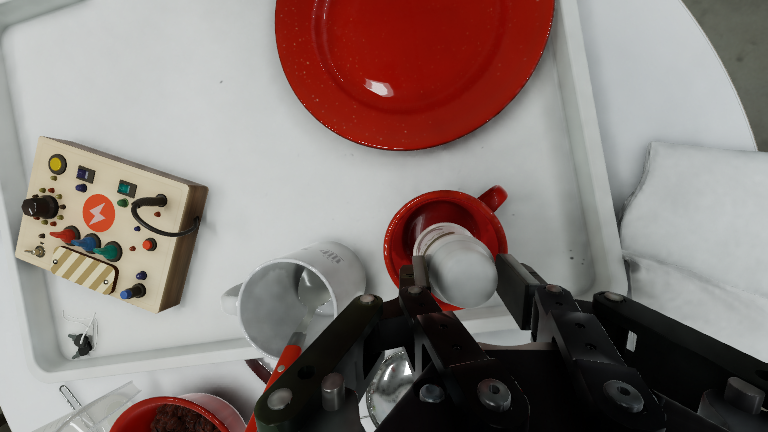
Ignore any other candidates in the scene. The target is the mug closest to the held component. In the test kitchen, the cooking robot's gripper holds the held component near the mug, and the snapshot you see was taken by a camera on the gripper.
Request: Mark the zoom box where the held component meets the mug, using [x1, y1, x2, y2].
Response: [330, 150, 530, 350]
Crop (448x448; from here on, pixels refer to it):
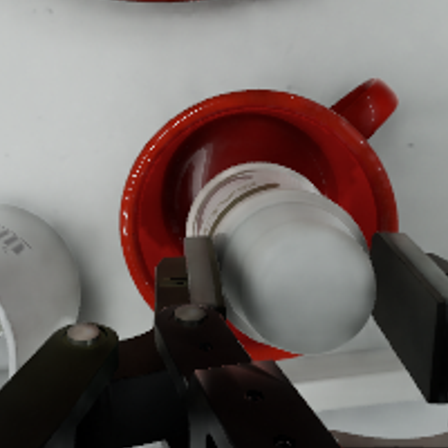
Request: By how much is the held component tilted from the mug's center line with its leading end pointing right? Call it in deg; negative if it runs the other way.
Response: -6
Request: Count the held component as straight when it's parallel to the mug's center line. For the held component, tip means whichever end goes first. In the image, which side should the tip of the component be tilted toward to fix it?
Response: Right
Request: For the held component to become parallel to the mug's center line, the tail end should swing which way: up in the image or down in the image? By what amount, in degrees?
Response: 0°
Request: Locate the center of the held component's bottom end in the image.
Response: (258, 234)
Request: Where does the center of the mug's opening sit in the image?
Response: (254, 228)
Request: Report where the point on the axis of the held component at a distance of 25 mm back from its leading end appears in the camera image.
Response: (273, 250)
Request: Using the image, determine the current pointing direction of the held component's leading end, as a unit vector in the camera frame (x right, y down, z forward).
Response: [0.05, -0.04, 1.00]
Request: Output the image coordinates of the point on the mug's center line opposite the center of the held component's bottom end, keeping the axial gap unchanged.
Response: (257, 235)
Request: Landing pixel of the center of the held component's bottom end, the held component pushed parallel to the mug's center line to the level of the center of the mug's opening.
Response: (256, 227)
